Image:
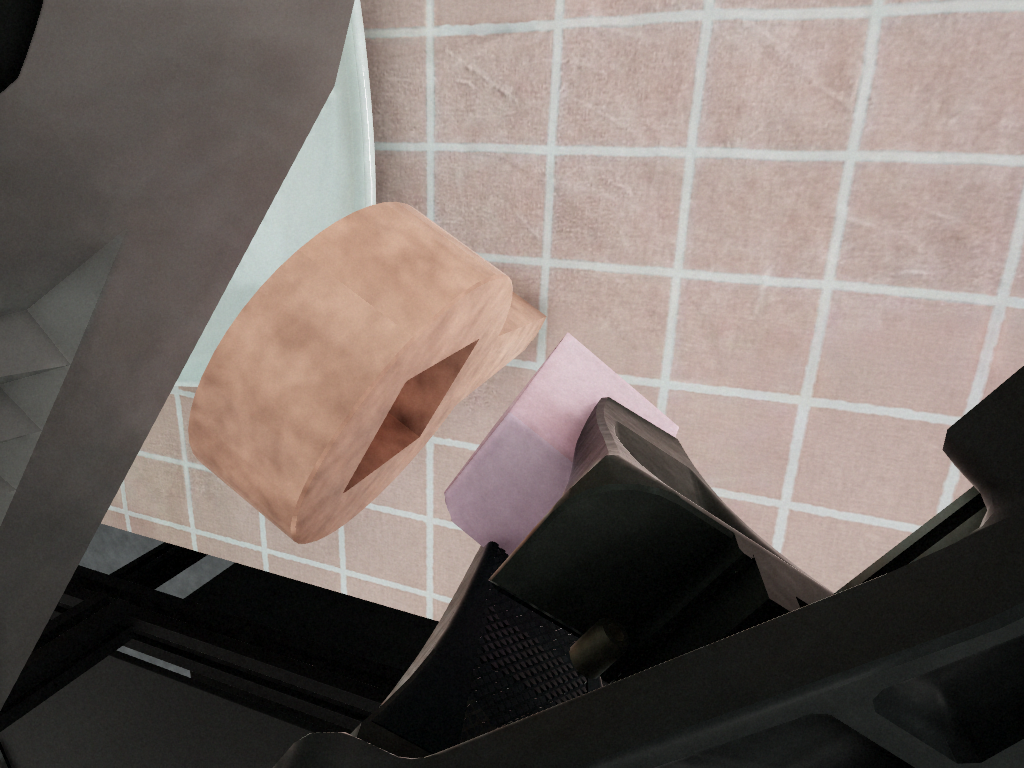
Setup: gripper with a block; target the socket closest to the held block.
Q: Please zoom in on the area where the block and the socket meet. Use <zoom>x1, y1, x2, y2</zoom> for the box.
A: <zoom>200, 210, 620, 630</zoom>
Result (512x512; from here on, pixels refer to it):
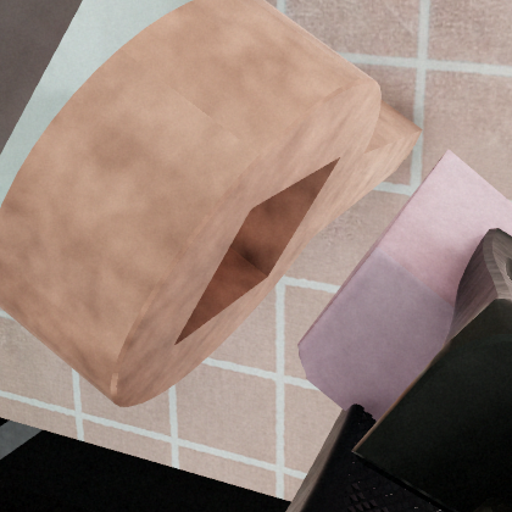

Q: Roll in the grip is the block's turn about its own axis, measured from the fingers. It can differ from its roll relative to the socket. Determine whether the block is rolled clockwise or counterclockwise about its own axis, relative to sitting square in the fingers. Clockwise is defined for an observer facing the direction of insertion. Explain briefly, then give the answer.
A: Across its leading end, its midline runs from [324, 307] to [418, 189]
Square in the fingers, that would run from [317, 316] to [423, 181]
So it's rolled about 11° counterclockwise
=> Counterclockwise

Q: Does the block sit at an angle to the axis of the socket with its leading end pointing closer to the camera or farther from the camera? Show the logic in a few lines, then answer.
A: If it were straight, the block would be seen about 83° from end-on
It's seen about 91° from end-on
Its tail end leans 91 - 83 = 8° farther from the camera, so its leading end points closer to the camera
=> Closer

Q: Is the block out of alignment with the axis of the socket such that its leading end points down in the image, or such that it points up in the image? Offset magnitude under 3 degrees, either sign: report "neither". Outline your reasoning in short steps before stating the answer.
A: Leading end at [367, 252]
10 mm back along its center line: [410, 285]
If it were straight, that would be at [411, 285]
The difference has a component of 0.0 px down in the image
At about 5.45 px/mm, that's 0.0 / 5.45 = 0.0 mm
Its tail end leans asin(0.0 / 10) = 0° that way
=> neither

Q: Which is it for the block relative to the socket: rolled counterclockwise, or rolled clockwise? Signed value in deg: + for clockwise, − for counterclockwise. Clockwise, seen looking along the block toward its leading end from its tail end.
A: -10

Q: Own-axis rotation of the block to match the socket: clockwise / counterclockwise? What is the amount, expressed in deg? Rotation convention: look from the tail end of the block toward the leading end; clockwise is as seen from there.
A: Clockwise, 10 degrees

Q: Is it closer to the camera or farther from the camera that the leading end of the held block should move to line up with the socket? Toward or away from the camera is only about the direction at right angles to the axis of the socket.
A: Farther

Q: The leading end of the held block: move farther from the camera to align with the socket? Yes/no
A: Yes
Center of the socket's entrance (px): [261, 246]
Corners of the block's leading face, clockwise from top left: [447, 148], [381, 238], [283, 362], [358, 262]
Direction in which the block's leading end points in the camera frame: [-0.79, -0.61, 0.01]

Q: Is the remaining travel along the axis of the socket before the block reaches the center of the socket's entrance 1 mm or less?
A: No
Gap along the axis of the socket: 20.2 mm
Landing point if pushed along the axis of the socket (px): [282, 187]
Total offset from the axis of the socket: 20.3 mm
